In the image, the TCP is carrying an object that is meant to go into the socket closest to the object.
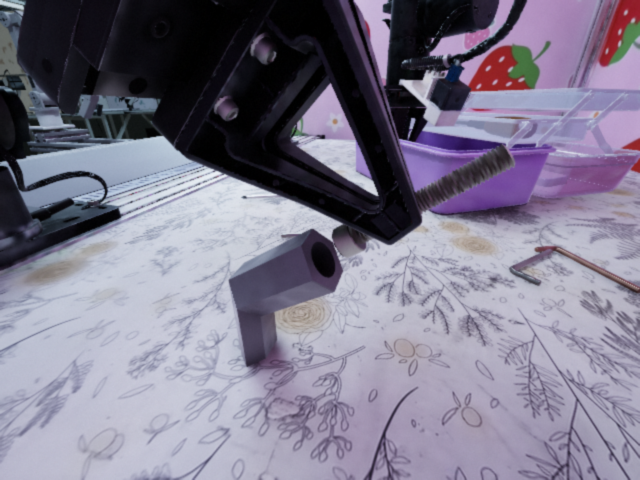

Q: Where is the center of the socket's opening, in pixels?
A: (323, 259)

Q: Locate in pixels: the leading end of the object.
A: (340, 243)

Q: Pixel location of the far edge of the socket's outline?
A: (332, 255)

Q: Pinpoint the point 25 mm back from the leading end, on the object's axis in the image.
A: (396, 214)

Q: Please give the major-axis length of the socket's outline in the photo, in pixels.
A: 38

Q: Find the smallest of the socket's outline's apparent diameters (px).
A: 21

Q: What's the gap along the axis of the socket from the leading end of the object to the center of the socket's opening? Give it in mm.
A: 8.2 mm

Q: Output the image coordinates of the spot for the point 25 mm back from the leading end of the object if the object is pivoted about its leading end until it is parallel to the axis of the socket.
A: (397, 219)

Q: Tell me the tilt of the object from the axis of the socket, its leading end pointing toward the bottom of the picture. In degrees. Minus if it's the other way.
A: 4

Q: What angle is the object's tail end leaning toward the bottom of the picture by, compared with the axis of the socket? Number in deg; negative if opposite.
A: -4

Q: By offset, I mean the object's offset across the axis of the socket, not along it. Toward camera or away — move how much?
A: 3.6 mm toward the camera.

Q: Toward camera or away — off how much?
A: 3.6 mm away from the camera.

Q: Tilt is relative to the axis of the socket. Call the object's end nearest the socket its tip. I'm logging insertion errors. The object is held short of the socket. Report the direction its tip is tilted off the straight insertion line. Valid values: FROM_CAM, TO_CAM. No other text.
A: TO_CAM
